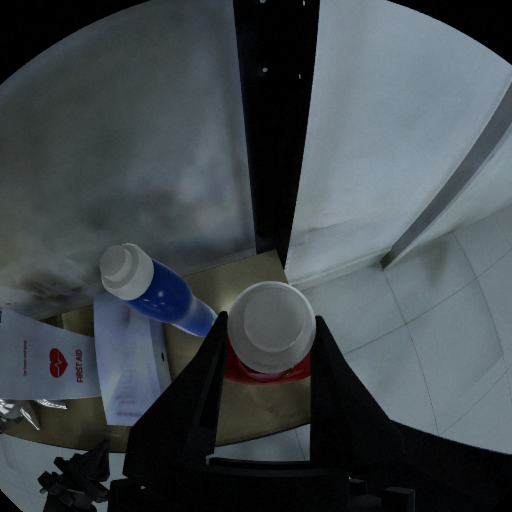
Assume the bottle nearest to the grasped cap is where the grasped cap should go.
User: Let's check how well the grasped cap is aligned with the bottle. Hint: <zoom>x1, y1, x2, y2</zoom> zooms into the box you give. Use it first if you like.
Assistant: <zoom>190, 260, 350, 420</zoom>
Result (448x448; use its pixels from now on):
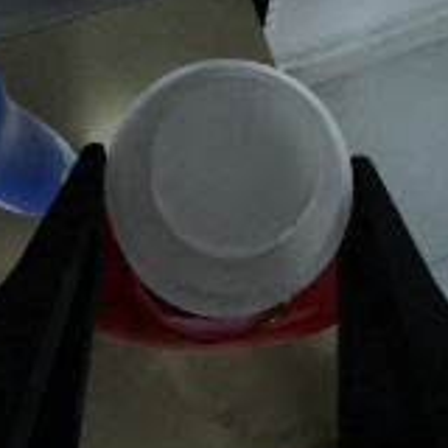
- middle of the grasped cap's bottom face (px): (224, 200)
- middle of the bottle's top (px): (211, 259)
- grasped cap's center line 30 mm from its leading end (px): (233, 164)
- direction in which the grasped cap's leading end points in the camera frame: [0.01, 0.49, 0.87]
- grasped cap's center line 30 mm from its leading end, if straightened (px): (227, 178)
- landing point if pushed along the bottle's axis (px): (222, 212)

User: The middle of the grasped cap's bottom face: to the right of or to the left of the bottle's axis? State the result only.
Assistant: right

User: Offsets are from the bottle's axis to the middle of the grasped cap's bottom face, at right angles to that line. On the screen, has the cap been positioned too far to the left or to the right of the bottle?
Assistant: It has been positioned too far to the right.

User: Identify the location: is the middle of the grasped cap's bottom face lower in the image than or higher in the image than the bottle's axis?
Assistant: higher

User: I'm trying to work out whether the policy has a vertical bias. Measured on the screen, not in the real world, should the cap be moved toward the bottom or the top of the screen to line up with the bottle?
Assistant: Bottom

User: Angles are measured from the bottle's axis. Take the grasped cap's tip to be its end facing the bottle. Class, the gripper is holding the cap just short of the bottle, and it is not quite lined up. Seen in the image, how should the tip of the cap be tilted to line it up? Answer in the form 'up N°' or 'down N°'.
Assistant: up 4°

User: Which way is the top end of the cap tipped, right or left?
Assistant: It's tipped right.

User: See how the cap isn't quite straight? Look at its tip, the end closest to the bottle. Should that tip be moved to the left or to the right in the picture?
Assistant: Right
